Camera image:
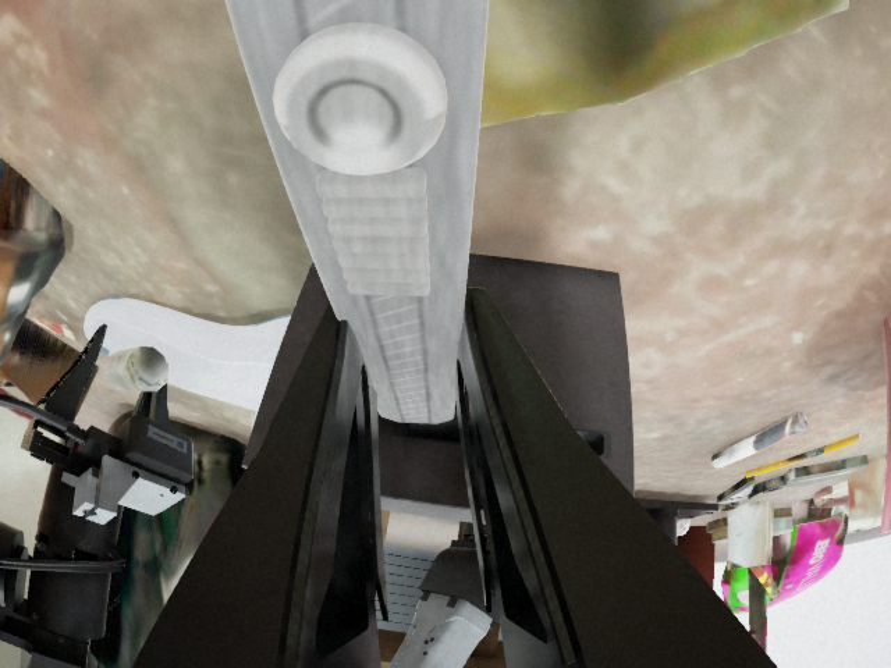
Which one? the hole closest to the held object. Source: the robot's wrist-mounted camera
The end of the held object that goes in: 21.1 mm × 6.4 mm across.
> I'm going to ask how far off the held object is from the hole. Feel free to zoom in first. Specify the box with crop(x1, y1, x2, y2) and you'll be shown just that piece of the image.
crop(270, 240, 570, 540)
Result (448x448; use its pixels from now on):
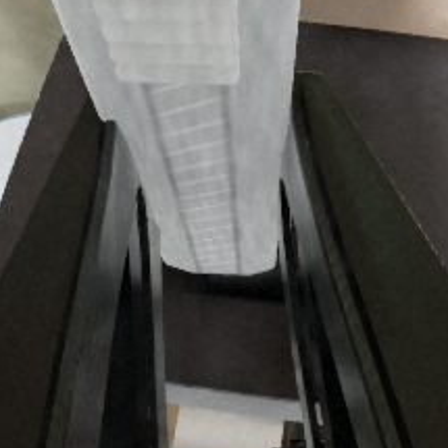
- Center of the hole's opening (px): (252, 280)
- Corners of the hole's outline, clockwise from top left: (200, 256), (309, 270), (305, 305), (193, 290)
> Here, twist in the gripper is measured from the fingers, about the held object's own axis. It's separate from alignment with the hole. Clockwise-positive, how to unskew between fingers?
-8°
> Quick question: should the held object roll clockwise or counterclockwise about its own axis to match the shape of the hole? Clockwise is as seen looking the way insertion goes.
Clockwise
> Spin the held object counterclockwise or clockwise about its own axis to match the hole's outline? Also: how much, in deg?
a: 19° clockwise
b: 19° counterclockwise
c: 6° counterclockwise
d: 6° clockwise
d
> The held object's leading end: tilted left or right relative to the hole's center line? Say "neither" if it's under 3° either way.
neither
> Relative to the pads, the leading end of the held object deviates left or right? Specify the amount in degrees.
0°
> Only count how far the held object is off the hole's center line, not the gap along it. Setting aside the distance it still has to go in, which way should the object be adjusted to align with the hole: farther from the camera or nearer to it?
Nearer
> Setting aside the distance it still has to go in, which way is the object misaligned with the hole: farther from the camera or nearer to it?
Farther
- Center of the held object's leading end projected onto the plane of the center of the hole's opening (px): (221, 264)
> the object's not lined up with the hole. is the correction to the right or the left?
to the right
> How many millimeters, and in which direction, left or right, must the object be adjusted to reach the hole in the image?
6 mm, right
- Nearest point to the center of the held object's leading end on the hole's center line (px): (251, 276)
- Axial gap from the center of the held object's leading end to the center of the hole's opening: 3 mm
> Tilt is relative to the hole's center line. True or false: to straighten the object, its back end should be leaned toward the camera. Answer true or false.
false
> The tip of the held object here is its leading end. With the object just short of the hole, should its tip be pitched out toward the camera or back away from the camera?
Out toward the camera
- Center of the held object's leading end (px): (221, 260)
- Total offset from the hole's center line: 7 mm
